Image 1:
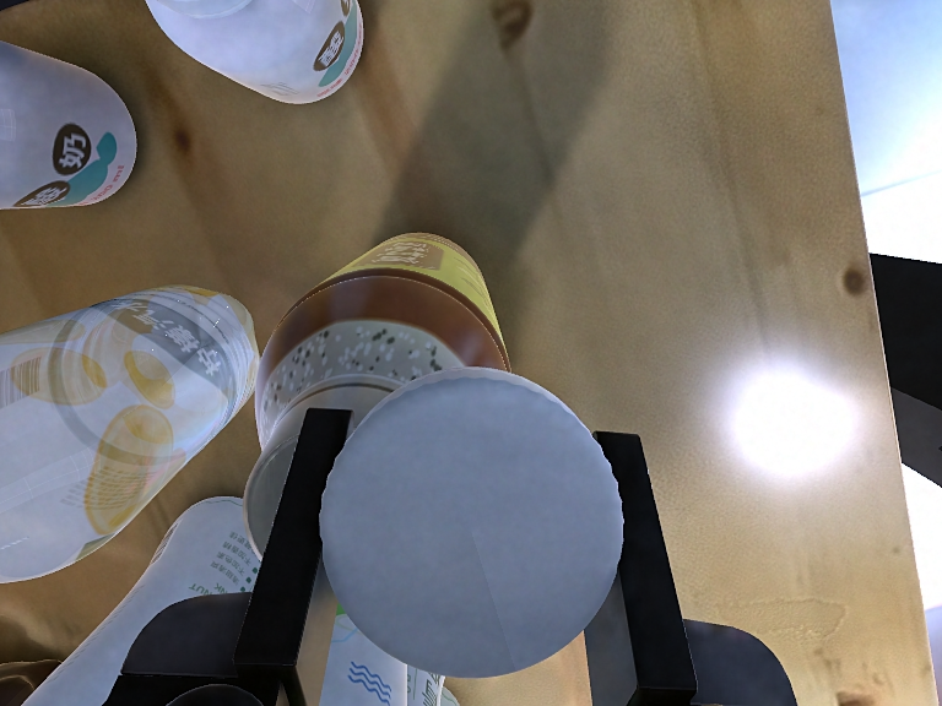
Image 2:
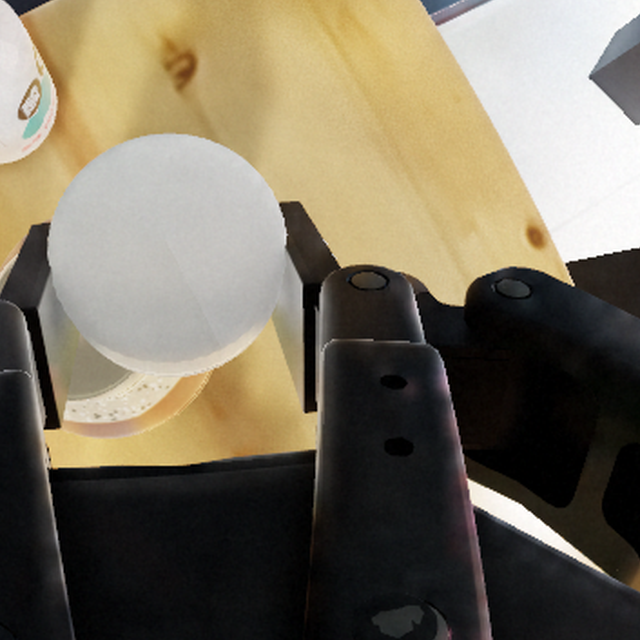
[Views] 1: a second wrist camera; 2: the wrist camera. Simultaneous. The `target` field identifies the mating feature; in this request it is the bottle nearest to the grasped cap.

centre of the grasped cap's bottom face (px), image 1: (470, 497)
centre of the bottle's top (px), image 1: (344, 516)
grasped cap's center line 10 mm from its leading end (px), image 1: (471, 518)
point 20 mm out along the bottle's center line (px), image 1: (317, 594)
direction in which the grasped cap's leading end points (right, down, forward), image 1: [-0.01, -0.05, 1.00]
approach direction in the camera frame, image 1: [-0.02, -0.25, 0.97]
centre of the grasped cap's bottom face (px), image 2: (171, 268)
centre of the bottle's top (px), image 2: (70, 318)
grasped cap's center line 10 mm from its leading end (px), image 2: (167, 251)
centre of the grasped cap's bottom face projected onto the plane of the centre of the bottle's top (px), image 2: (171, 270)
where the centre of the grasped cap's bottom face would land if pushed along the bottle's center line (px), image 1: (470, 481)

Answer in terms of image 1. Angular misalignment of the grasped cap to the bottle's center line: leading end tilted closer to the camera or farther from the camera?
farther

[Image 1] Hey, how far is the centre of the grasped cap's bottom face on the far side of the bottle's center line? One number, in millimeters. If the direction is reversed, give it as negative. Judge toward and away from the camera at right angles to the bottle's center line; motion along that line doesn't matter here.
-9.2

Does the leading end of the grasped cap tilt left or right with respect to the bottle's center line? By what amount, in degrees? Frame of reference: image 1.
2.7 degrees right

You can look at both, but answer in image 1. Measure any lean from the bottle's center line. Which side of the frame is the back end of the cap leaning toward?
Left
